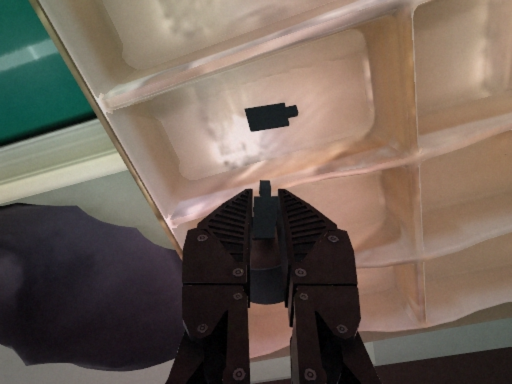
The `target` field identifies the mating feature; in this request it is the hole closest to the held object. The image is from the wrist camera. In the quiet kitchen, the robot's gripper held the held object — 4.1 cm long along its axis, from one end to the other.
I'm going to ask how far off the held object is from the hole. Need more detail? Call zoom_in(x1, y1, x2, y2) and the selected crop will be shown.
zoom_in(220, 170, 320, 270)
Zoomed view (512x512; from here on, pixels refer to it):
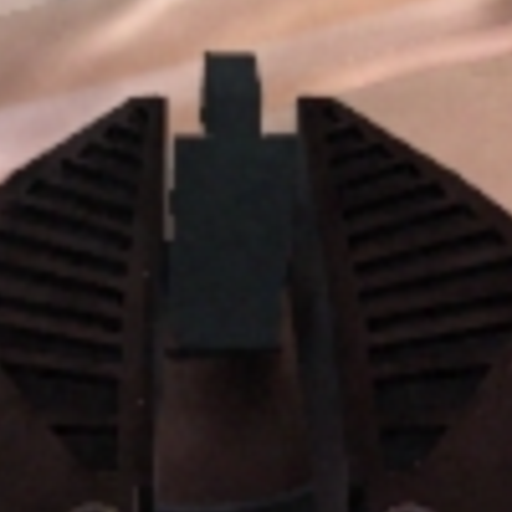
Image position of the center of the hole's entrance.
(223, 351)
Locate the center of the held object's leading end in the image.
(223, 348)
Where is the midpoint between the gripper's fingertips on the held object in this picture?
(230, 201)
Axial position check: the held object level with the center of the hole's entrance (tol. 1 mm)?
Yes
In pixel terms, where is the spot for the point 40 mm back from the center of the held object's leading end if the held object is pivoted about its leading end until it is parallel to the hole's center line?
(174, 70)
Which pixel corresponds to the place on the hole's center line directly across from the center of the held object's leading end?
(223, 349)
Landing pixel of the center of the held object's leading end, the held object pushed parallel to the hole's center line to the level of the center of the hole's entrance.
(224, 350)
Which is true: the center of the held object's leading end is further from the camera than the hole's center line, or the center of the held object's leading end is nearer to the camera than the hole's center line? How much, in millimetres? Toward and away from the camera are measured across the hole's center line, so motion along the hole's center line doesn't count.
Further, 0.2 mm
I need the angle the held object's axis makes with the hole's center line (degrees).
10°
